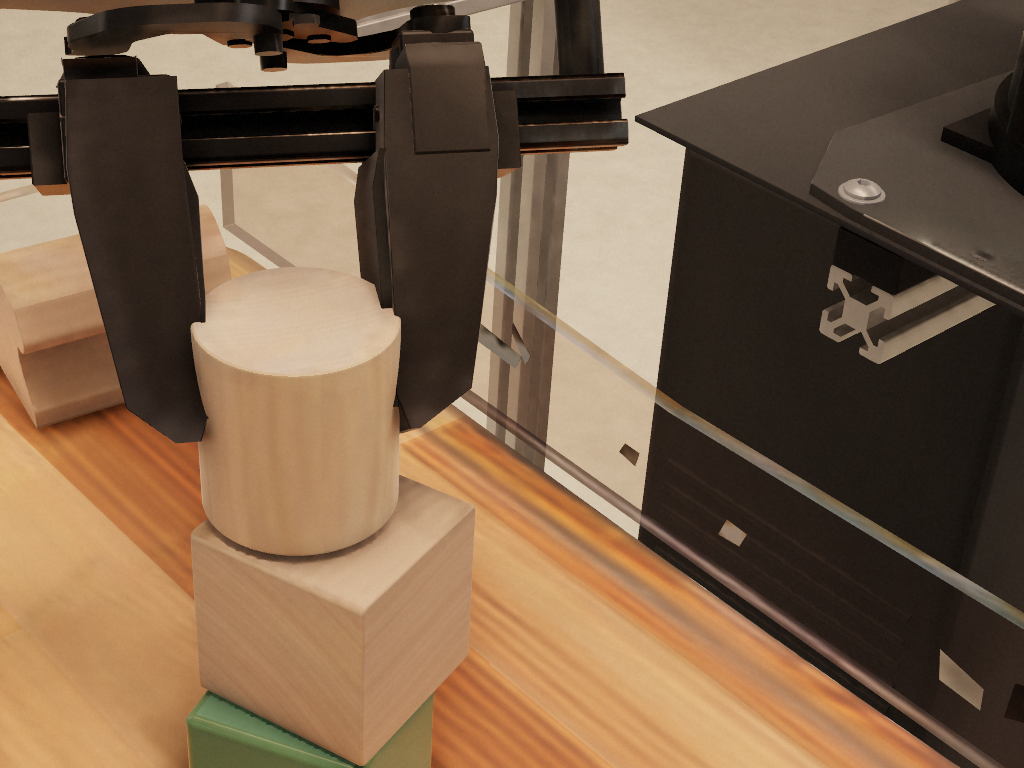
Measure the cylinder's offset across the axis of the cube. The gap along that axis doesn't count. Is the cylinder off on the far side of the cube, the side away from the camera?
Yes
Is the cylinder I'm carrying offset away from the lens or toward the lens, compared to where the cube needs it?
It's offset away from the lens.
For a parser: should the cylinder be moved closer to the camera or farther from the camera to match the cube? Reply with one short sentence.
It should be moved closer to the camera.
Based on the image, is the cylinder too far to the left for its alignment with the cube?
Yes
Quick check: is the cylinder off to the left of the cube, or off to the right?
It's off to the left.
